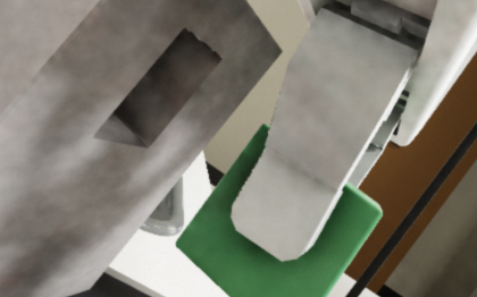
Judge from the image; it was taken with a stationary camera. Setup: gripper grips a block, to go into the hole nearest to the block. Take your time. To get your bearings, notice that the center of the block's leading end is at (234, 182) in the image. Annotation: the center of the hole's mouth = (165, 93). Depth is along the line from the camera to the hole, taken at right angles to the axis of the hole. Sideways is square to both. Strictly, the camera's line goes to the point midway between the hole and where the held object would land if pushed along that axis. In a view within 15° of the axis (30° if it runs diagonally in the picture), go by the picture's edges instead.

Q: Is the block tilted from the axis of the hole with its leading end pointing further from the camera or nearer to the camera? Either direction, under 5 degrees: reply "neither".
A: neither

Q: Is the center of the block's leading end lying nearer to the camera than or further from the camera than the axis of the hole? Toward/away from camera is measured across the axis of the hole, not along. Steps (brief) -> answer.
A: Leading end at (234, 182), hole at (165, 93)
Gap along the axis ≈ 33.2 mm
Pushed straight in, it lands at (159, 112)
Its miss has a component of 10.3 px further from the camera
Scale that way ≈ 1.75 px/mm
Offset = 10.3 / 1.75 = 5.9 mm
Final answer: further

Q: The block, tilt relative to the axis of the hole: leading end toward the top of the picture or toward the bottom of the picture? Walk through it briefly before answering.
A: Leading end at (234, 182)
30 mm back along its center line: (319, 252)
If it were straight, that would be at (315, 257)
The difference has a component of 6.4 px toward the top of the picture
At about 3.99 px/mm, that's 6.4 / 3.99 = 1.6 mm
Its back end leans asin(1.6 / 30) = 3° that way, so its leading end points toward the bottom of the picture
Final answer: down

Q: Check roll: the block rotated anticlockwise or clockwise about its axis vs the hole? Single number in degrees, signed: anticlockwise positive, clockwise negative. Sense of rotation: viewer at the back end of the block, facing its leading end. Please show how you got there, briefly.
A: Across its leading end, its midline runs from (194, 237) to (273, 127)
Matched to the hole, that would run from (193, 237) to (273, 127)
So it's rolled about 0°
Final answer: 0

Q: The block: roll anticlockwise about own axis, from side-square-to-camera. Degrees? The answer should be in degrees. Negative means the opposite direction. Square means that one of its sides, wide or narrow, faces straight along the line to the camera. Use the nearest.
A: 12

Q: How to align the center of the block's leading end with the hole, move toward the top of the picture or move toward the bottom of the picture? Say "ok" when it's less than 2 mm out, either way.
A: up

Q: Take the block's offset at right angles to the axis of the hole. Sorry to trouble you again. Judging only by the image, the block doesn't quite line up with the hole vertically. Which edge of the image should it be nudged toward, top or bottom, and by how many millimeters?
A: Top, 5.3 mm
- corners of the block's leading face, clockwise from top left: (262, 121), (283, 133), (211, 231), (171, 244)
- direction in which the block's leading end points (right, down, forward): [-0.79, -0.55, 0.28]
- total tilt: 3 degrees
